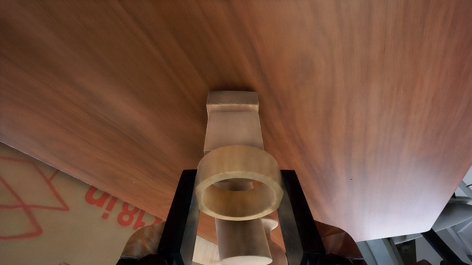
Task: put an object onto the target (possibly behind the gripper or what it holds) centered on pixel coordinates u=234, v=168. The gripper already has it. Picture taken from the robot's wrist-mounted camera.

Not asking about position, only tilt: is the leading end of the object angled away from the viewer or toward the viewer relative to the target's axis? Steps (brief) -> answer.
If it were straight, the object would be seen about 57° from end-on
It's seen about 53° from end-on
Its back end leans 57 - 53 = 4° toward the viewer, so its leading end points away from the viewer
So: Away
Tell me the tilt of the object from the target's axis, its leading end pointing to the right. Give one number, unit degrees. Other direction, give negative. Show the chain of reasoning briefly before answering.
Leading end at (237, 172)
10 mm back along its center line: (238, 189)
If it were straight, that would be at (238, 190)
The difference has a component of 0.2 px to the left
At about 2.15 px/mm, that's 0.2 / 2.15 = 0.1 mm
Its back end leans asin(0.1 / 10) = 1° that way, so its leading end points to the right
So: 1
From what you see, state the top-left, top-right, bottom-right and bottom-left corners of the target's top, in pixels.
(202, 151), (264, 149), (259, 182), (209, 183)
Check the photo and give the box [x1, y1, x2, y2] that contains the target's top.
[202, 149, 264, 183]
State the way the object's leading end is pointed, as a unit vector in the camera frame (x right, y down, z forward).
[-0.01, -0.66, 0.76]
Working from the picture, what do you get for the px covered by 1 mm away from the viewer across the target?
1.1
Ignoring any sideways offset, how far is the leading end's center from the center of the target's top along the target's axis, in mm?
2.5 mm
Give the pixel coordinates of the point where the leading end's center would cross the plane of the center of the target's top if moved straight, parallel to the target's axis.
(237, 168)
